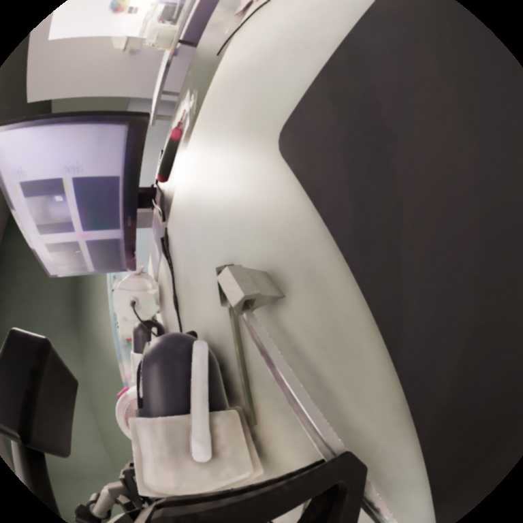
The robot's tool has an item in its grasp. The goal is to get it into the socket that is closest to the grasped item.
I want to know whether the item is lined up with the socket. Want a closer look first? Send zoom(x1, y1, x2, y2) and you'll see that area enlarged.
zoom(200, 270, 300, 370)
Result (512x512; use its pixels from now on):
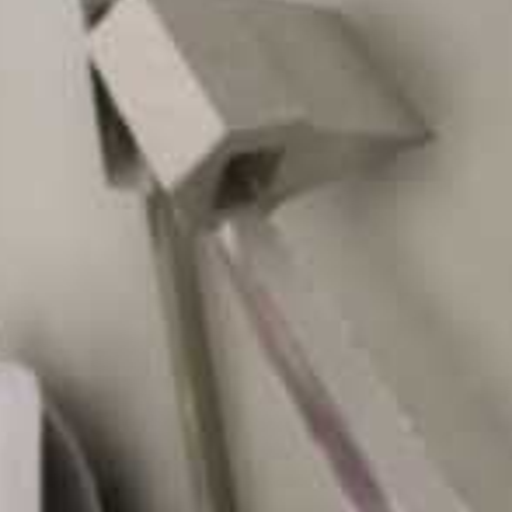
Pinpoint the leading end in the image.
(238, 229)
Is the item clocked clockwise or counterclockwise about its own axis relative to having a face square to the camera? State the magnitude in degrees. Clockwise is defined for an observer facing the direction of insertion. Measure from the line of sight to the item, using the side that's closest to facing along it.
clockwise, 27°
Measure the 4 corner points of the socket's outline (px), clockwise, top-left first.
(228, 156), (288, 144), (265, 200), (208, 212)
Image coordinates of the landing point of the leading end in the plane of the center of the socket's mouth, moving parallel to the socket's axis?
(234, 223)
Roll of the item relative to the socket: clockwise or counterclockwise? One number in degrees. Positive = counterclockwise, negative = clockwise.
5
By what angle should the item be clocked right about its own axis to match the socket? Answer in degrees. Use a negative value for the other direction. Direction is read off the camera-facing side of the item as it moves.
5
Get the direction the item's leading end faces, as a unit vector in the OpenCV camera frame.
[-0.46, -0.61, 0.64]
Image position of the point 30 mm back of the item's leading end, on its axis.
(365, 445)
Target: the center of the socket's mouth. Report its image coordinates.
(247, 179)
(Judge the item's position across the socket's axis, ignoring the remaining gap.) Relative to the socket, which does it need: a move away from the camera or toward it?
toward
